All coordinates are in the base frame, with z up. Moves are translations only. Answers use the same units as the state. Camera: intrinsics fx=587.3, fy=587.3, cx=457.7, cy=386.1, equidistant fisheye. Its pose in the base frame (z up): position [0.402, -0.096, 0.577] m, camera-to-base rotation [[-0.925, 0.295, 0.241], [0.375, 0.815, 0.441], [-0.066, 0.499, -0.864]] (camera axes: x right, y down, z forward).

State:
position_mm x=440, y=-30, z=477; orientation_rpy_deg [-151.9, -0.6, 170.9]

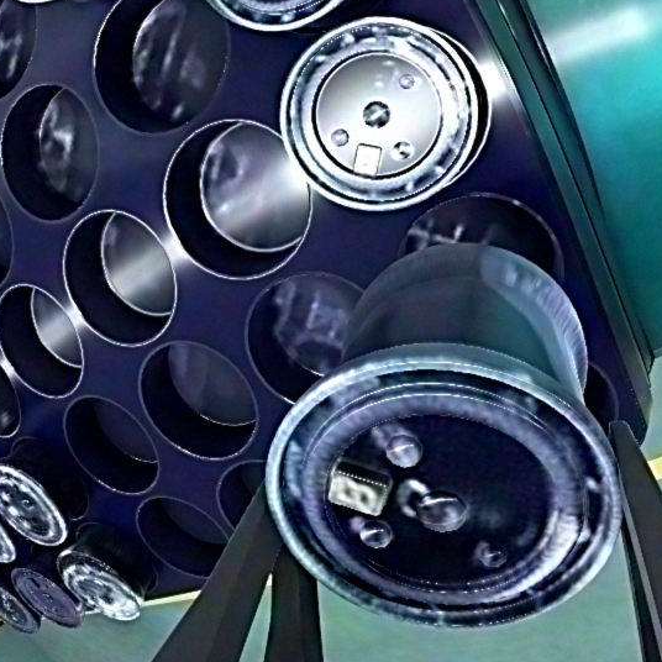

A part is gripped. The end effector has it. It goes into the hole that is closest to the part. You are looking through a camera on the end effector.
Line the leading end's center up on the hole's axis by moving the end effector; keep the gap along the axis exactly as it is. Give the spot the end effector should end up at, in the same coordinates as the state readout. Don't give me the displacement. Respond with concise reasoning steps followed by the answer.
Now at x=440, y=-30, z=477
Move by x=2, y=5, z=0
x: 440 + 2 = 442
y: -30 + 5 = -25
z: 477 + 0 = 477
Final answer: x=442, y=-25, z=477

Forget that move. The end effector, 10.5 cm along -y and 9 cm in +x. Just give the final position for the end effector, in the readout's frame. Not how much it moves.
x=530, y=-135, z=477
